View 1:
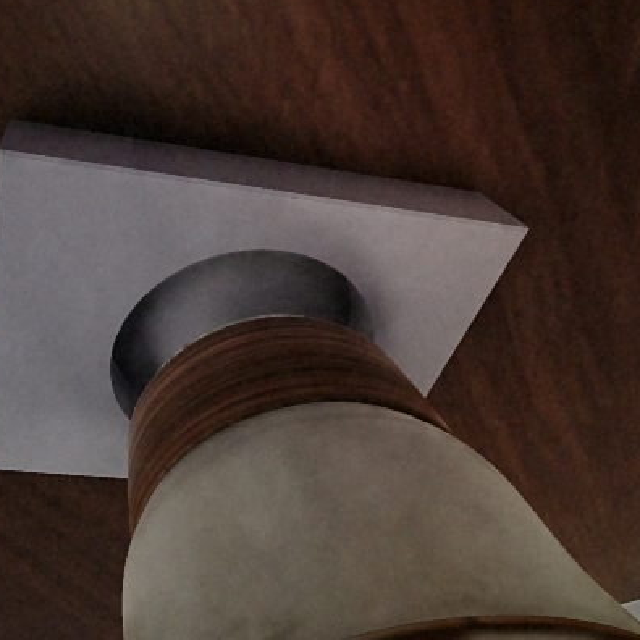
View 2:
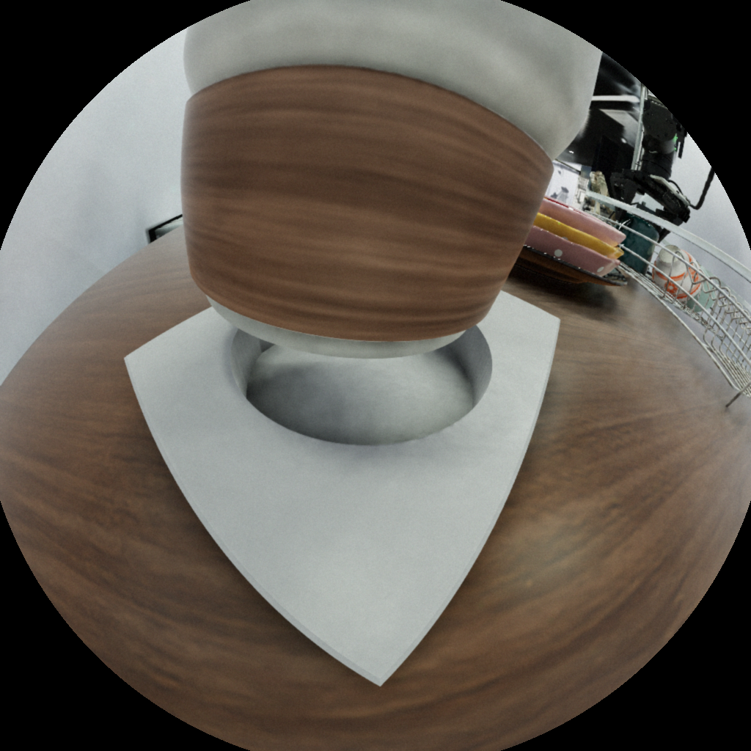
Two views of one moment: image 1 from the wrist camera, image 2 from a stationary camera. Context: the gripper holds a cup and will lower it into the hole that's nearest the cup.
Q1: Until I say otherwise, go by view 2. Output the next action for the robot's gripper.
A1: Tilt the cup's tail end 8° to the left and 3° further from the camera, pivoting on its leading end. Shift the cup 6 mm to the right. Then guide it straight in.
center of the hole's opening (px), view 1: x=241, y=366
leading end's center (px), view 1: x=262, y=426
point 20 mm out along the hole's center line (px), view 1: x=258, y=418
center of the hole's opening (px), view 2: x=362, y=329
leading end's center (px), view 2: x=342, y=268
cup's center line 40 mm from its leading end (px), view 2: x=378, y=100
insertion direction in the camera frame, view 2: [-0.07, 0.72, 0.69]
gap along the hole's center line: 17 mm
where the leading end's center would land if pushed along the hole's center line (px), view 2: x=342, y=327
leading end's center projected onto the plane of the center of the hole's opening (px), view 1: x=247, y=380
